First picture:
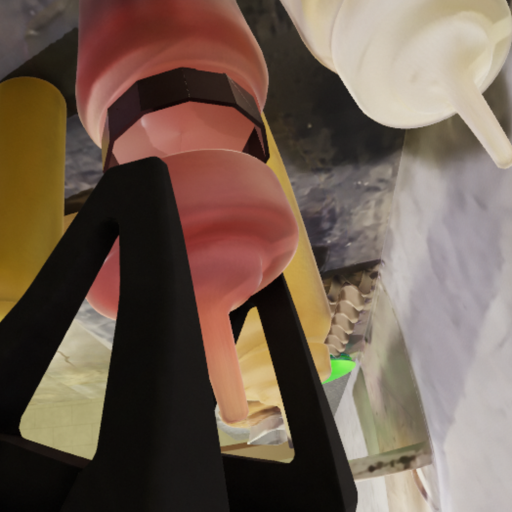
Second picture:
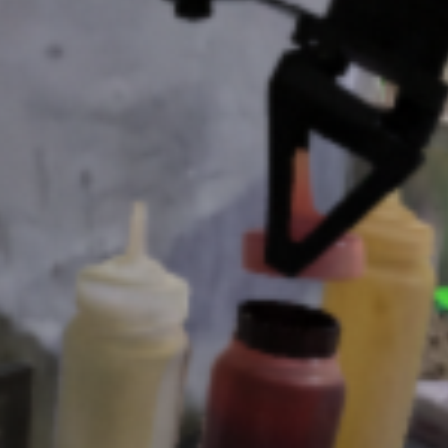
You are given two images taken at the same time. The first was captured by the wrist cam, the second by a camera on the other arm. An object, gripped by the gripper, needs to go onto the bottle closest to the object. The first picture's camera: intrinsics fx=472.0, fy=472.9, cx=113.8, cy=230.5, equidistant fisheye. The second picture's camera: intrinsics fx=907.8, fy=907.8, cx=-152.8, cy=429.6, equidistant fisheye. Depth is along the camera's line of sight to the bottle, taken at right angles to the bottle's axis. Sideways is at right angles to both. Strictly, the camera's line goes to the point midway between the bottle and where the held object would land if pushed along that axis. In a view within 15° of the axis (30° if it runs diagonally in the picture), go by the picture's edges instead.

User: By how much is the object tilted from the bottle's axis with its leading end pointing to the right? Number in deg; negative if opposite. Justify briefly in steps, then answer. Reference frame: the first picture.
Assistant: Leading end at (178, 222)
50 mm back along its center line: (230, 404)
If it were straight, that would be at (203, 411)
The difference has a component of 27.3 px to the right
At about 4.65 px/mm, that's 27.3 / 4.65 = 5.9 mm
Its back end leans asin(5.9 / 50) = 7° that way, so its leading end points to the left
Final answer: -7

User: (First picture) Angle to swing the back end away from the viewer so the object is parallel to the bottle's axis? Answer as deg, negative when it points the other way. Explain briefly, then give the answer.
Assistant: If it were straight, the object would be seen about 55° from end-on
It's seen about 54° from end-on
Its back end leans 55 - 54 = 1° toward the viewer, so its leading end points away from the viewer
Final answer: 1

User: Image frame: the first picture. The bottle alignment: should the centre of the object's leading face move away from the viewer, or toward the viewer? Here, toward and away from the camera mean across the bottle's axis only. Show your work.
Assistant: The first picture: leading end at (178, 222), bottle at (188, 163)
The second picture: leading end at (302, 271), bottle at (288, 313)
Let g be the gap along the axis, d the offset away from the first picture's camera, and s the offset to the right in the first picture
s ≈ -5.6 mm
In the first picture it looks 14.7 mm out along the axis: 0.75 g + 0.66 d + 0.02 s = 14.7
In the second picture it looks 19.7 mm out along the axis: 0.97 g + 0.2 d + 0.13 s = 19.7
Solving: g = 21.5 mm, d = -1.9 mm
Final answer: Away
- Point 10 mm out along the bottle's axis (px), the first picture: (193, 189)
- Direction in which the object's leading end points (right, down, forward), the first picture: [-0.15, -0.78, 0.60]
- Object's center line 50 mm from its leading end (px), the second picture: (303, 158)
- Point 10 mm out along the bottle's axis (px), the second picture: (291, 292)
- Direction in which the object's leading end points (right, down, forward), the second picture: [0.08, 0.95, 0.31]
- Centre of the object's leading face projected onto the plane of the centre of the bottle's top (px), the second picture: (296, 317)
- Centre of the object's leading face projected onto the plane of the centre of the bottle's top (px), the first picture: (169, 162)

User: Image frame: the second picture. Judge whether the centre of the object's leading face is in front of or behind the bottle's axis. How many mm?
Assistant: In front, 4.5 mm

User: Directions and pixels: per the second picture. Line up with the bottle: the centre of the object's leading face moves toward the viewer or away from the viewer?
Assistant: Away
